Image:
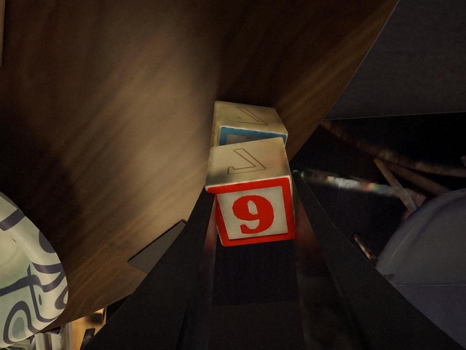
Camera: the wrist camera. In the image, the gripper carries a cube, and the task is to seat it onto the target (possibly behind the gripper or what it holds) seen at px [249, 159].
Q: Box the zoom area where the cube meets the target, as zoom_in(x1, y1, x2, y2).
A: zoom_in(160, 110, 320, 270)
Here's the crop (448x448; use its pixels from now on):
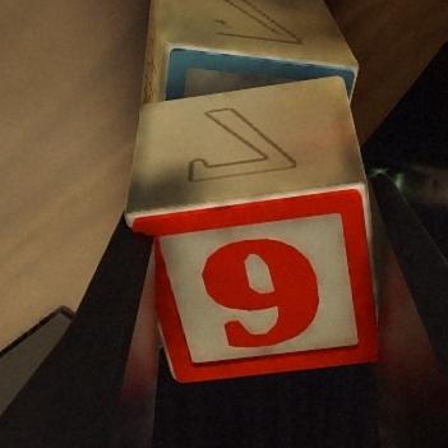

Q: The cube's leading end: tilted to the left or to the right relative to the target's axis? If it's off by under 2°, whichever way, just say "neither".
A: right

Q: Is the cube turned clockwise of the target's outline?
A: No.

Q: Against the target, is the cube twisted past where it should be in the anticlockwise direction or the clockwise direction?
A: anticlockwise

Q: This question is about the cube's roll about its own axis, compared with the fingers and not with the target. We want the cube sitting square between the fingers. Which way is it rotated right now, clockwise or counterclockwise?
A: Right now it's rotated counterclockwise, by 10°.

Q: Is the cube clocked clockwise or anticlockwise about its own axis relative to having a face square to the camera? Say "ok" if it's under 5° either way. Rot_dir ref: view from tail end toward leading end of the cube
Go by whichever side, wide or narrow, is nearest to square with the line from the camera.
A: anticlockwise

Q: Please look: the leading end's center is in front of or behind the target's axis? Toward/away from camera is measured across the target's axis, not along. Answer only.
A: behind

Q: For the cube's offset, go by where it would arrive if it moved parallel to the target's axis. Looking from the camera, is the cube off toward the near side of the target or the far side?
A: Far side

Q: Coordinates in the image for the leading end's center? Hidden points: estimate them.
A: (256, 171)

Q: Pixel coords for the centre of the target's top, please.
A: (250, 138)

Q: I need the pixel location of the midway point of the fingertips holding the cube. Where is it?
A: (256, 186)

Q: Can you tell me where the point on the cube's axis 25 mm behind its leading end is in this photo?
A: (261, 279)

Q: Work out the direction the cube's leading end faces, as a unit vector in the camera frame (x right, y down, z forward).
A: [0.02, -0.57, 0.82]

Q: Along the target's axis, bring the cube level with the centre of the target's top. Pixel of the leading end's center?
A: (252, 152)

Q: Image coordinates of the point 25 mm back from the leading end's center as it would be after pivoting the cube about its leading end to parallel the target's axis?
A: (278, 278)
